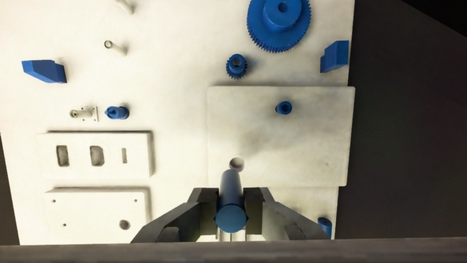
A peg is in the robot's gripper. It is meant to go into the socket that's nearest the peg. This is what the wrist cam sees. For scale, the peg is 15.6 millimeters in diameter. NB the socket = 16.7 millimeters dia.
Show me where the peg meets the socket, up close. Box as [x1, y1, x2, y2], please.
[180, 140, 280, 240]
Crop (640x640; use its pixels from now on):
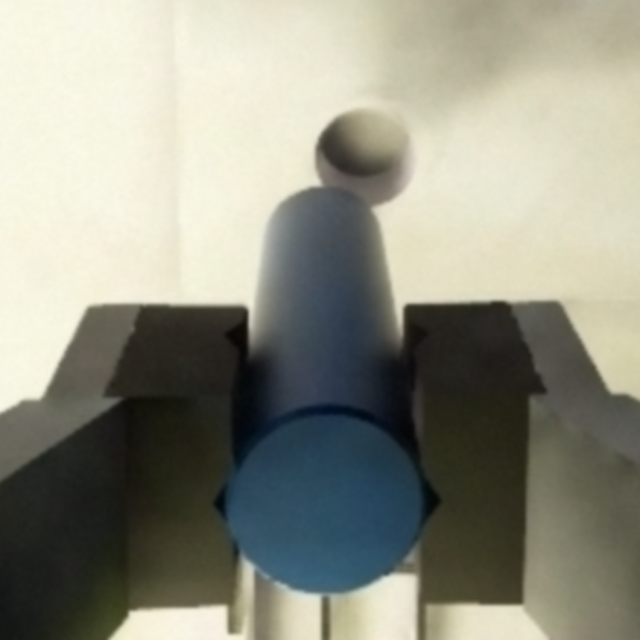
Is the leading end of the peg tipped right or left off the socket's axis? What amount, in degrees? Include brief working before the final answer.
Leading end at x=323, y=243
30 mm back along its center line: x=325, y=369
If it were straight, that would be at x=319, y=375
The difference has a component of 5.6 px right
At about 10.25 px/mm, that's 5.6 / 10.25 = 0.5 mm
Its rear end leans asin(0.5 / 30) = 1° that way, so its leading end points left
=> 1° left
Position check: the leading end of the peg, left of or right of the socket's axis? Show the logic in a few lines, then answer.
Leading end at x=323, y=243, socket at x=366, y=157
Gap along the axis ≈ 32.9 mm
Pushed straight in, it lands at x=325, y=157
Its miss has a component of 41.0 px left
Scale that way ≈ 6.05 px/mm
Offset = 41.0 / 6.05 = 6.8 mm
=> Left
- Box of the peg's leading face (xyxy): [262, 184, 383, 301]
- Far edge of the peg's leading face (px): x=325, y=301
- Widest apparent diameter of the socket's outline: 102 px
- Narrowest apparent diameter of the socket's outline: 97 px
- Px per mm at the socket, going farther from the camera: 5.9
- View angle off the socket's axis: 19°
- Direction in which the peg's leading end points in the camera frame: [-0.03, -0.09, 1.00]
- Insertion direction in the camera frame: [-0.01, -0.11, 0.99]
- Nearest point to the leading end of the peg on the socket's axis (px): x=375, y=243
